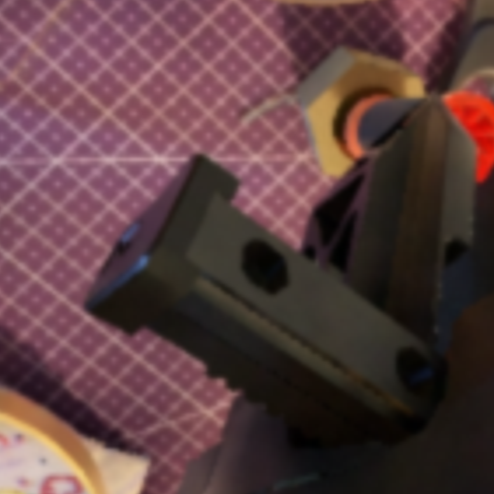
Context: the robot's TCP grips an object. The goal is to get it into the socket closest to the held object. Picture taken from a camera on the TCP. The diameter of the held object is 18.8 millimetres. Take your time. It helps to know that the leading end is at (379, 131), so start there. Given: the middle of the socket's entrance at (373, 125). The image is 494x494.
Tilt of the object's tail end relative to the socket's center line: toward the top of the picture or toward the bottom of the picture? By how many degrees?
Unclear from this view: probably between 33 degrees up and 13 degrees down. A closer look or another angle would help.

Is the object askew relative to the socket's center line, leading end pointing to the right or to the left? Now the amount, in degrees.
Can't tell exactly from this view: somewhere between 25 degrees left and 21 degrees right. I'd look again from closer, or from another side.

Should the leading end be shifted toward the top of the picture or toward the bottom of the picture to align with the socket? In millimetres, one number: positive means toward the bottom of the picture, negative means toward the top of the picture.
0.4

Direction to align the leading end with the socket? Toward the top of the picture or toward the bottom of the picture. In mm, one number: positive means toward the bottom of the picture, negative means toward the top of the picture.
0.4
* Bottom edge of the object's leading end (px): (381, 166)
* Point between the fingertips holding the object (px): (463, 130)
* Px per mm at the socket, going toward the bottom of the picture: 3.5

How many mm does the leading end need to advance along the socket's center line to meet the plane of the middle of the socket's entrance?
Can't tell exactly from nearly end-on: roughly 2 to 26 mm. A side view would help.
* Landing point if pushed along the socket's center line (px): (373, 124)
